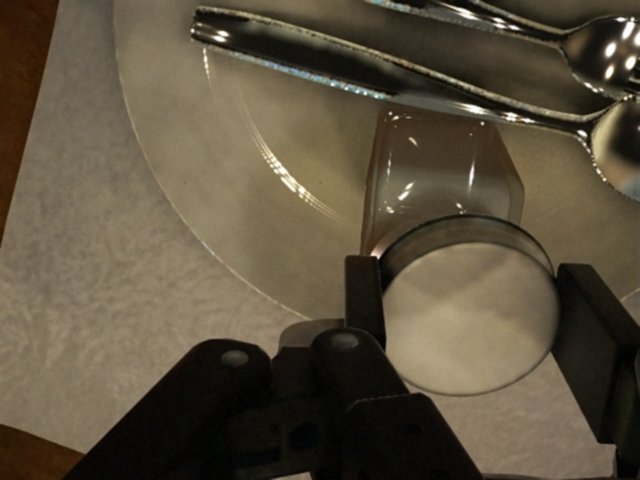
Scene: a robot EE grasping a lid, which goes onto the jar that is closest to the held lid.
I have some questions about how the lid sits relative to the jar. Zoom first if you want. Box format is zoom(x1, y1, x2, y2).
zoom(220, 90, 610, 480)
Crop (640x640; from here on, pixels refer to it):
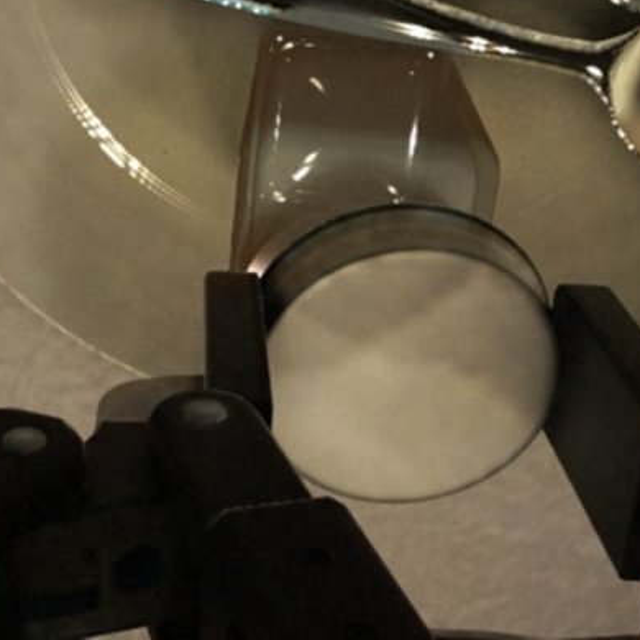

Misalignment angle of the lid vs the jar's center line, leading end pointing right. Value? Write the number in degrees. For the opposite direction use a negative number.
-5

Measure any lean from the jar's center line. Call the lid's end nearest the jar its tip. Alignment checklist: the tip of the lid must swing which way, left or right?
right

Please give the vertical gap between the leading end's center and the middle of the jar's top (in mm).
7 mm

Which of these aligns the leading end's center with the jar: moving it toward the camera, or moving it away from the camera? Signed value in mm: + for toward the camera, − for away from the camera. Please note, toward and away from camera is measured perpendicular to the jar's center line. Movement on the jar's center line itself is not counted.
0

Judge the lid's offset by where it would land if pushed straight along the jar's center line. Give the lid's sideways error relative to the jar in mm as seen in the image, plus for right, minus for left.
+4 mm

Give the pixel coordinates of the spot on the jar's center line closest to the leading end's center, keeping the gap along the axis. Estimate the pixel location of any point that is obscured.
(363, 343)

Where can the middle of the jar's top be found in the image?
(361, 321)

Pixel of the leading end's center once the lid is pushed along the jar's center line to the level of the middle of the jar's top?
(390, 316)

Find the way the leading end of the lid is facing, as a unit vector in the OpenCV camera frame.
[0.01, -0.47, 0.88]

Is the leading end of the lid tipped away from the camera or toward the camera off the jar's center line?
Toward

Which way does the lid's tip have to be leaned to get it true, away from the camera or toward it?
Away

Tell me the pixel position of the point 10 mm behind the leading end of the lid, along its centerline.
(404, 379)

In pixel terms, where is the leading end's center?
(393, 338)
